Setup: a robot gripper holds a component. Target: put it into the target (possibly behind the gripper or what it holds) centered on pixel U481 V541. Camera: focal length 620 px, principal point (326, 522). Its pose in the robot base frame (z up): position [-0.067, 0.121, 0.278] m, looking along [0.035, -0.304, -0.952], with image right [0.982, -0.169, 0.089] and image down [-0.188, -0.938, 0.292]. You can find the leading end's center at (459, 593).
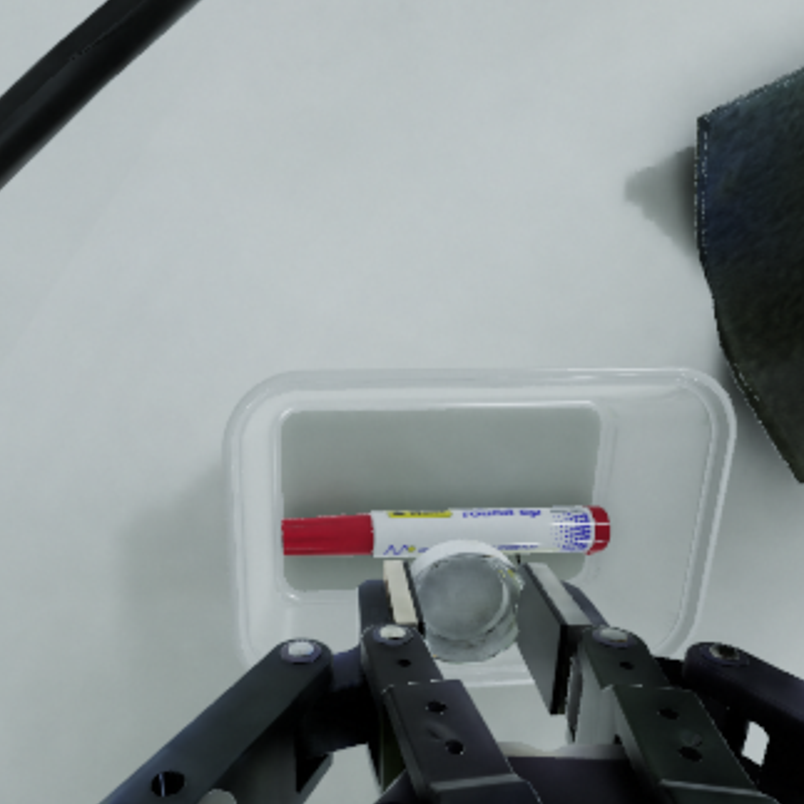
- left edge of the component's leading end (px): (400, 592)
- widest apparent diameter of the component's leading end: 119 px
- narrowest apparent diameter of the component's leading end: 105 px
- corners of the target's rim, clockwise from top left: (228, 382), (740, 376), (685, 669), (244, 693)
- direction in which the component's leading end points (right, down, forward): [0.03, -0.33, 0.94]
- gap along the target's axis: 45 mm
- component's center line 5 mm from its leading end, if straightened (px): (465, 601)

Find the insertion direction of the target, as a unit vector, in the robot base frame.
[0.00, 0.00, -1.00]

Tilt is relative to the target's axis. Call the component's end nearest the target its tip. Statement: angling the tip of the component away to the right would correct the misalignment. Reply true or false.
false

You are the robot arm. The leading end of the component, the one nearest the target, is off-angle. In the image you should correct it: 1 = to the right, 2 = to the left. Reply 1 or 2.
2

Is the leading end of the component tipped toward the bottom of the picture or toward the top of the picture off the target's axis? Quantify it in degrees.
up, 2°

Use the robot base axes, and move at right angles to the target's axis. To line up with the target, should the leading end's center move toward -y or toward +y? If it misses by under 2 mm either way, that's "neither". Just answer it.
-y

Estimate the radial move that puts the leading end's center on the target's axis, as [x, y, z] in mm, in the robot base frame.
[21.1, -5.0, 0.0]
